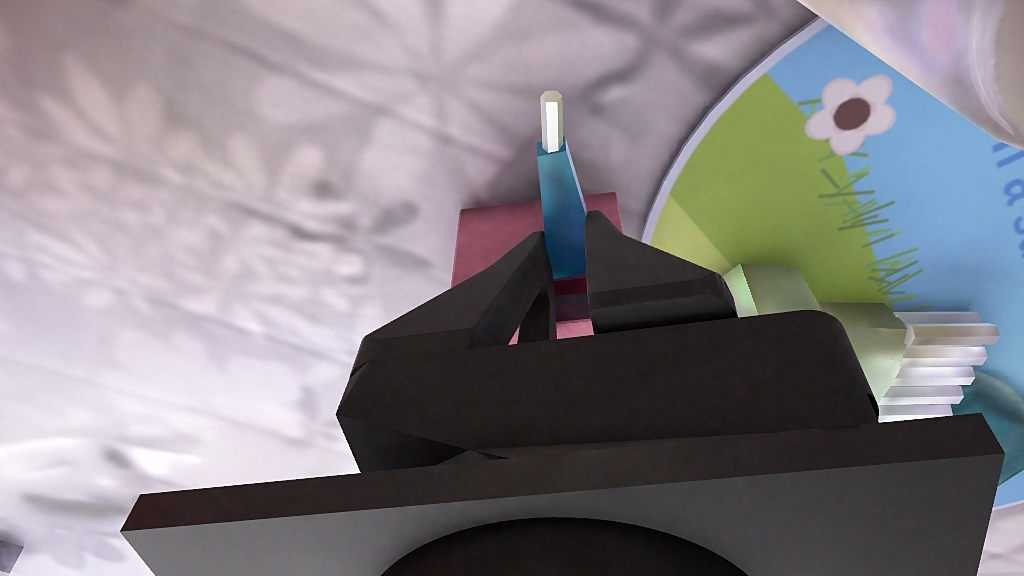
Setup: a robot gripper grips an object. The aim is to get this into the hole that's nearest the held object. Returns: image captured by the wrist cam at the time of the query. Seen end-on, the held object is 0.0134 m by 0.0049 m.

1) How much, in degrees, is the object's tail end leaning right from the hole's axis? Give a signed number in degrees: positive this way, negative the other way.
-2

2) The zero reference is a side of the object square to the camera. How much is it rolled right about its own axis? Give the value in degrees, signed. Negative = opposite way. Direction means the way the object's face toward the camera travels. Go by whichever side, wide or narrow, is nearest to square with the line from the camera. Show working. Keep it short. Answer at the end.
Across its leading end, its midline runs from [548, 272] to [601, 266]
Square to the camera, that would run from [548, 274] to [601, 264]
So it's rolled about 5° left
Final answer: -5

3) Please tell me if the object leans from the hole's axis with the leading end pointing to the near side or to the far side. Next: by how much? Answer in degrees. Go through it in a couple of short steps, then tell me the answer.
Leading end at [575, 269]
50 mm back along its center line: [546, 106]
If it were straight, that would be at [553, 84]
The difference has a component of 17.5 px to the near side
At about 2.14 px/mm, that's 17.5 / 2.14 = 8.2 mm
Its tail end leans asin(8.2 / 50) = 9° that way, so its leading end points to the far side
Final answer: 9° to the far side

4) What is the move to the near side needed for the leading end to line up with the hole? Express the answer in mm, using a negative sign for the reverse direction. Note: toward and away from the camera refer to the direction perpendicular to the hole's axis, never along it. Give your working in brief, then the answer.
Leading end at [575, 269], hole at [578, 286]
Gap along the axis ≈ 2.3 mm
Pushed straight in, it lands at [575, 276]
Its miss has a component of 9.6 px to the far side
Scale that way ≈ 2.51 px/mm
Offset = 9.6 / 2.51 = 3.8 mm
Final answer: +3.8

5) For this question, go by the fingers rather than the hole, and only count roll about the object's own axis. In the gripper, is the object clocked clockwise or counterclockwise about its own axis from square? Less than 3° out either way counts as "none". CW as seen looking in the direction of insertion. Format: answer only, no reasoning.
none

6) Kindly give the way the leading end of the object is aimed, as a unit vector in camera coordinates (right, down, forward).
[0.18, 0.65, 0.74]
